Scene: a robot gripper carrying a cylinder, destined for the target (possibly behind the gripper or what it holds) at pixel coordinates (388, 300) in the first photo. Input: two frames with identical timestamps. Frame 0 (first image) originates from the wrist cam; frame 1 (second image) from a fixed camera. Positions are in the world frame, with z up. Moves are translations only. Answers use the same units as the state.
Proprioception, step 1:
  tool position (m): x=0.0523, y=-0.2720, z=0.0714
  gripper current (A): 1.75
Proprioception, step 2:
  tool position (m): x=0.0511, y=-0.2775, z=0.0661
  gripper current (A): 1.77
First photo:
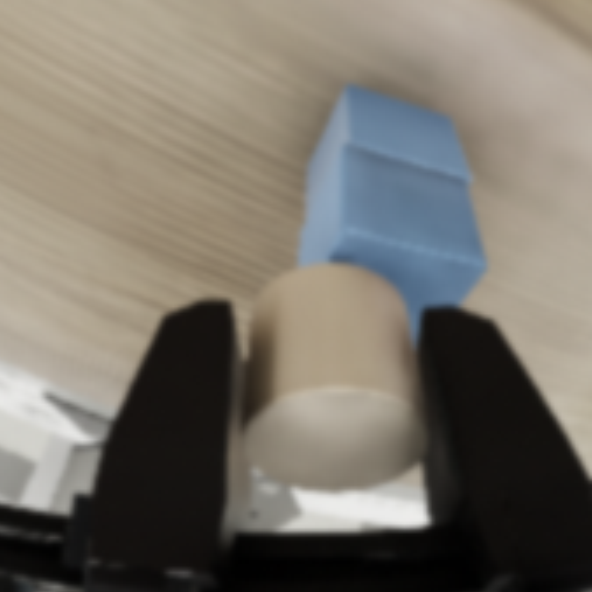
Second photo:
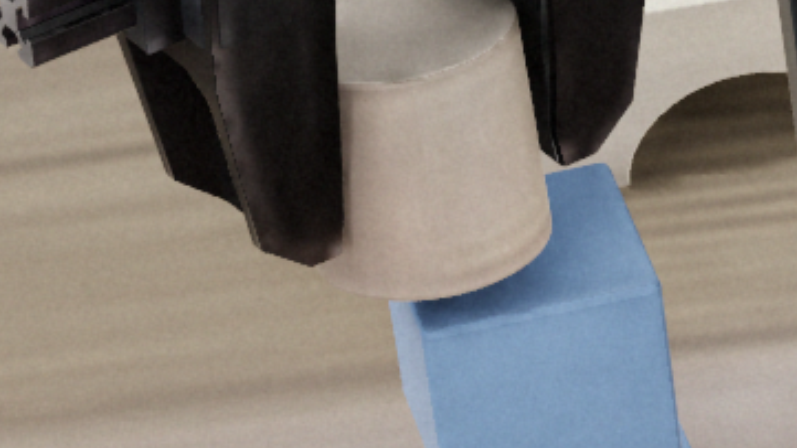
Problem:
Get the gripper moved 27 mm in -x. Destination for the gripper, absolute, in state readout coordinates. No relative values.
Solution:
x=0.0241, y=-0.2775, z=0.0661

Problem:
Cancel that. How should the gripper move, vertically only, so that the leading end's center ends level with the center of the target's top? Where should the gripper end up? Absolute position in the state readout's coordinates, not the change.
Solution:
x=0.0511, y=-0.2775, z=0.0615

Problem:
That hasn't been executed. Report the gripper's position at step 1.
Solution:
x=0.0523, y=-0.2720, z=0.0714
